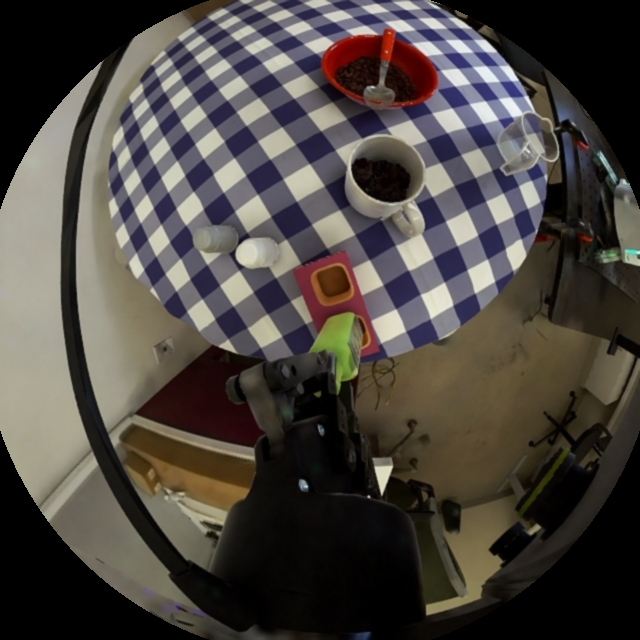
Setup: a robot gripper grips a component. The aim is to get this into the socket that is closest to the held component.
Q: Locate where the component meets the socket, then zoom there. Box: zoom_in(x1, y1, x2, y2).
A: zoom_in(280, 280, 380, 380)
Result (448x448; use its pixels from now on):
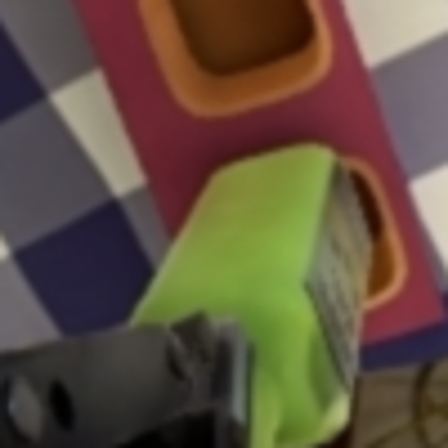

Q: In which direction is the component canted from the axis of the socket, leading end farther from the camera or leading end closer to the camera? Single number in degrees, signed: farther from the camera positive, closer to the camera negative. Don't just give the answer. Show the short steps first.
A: Leading end at (290, 219)
50 mm back along its center line: (260, 309)
If it were straight, that would be at (291, 296)
The difference has a component of 13.0 px farther from the camera
At about 4.08 px/mm, that's 13.0 / 4.08 = 3.2 mm
Its back end leans asin(3.2 / 50) = 4° that way, so its leading end points closer to the camera
Answer: -4

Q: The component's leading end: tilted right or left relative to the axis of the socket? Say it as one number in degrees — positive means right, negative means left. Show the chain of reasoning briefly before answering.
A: Leading end at (290, 219)
50 mm back along its center line: (260, 309)
If it were straight, that would be at (291, 296)
The difference has a component of 32.0 px left
At about 4.49 px/mm, that's 32.0 / 4.49 = 7.1 mm
Its back end leans asin(7.1 / 50) = 8° that way, so its leading end points right
Answer: 8

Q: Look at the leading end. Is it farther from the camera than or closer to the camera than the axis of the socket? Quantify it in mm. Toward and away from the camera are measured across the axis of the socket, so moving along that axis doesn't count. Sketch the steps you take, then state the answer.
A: Leading end at (290, 219), socket at (317, 245)
Gap along the axis ≈ 11.2 mm
Pushed straight in, it lands at (289, 205)
Its miss has a component of 41.4 px closer to the camera
Scale that way ≈ 3.37 px/mm
Offset = 41.4 / 3.37 = 12.3 mm
Answer: 12.3 mm closer
